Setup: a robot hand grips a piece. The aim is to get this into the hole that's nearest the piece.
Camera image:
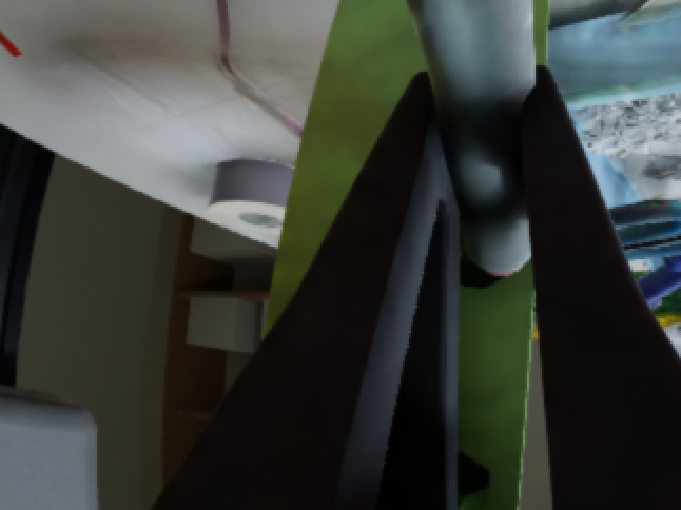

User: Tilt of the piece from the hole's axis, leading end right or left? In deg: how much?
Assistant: right, 2 degrees

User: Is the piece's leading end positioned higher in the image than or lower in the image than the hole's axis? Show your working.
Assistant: Leading end at (503, 261), hole at (477, 254)
Gap along the axis ≈ 0.9 mm
Pushed straight in, it lands at (503, 262)
Its miss has a component of 7.7 px down in the image
Scale that way ≈ 5.36 px/mm
Offset = 7.7 / 5.36 = 1.4 mm
So: lower

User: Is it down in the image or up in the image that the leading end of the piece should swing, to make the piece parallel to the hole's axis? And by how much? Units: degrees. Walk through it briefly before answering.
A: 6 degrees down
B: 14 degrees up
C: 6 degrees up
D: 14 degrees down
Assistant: Leading end at (503, 261)
50 mm back along its center line: (471, 46)
If it were straight, that would be at (482, 143)
The difference has a component of 104.4 px up in the image
At about 8.78 px/mm, that's 104.4 / 8.78 = 11.9 mm
Its rear end leans asin(11.9 / 50) = 14° that way, so its leading end points down in the image
So: B
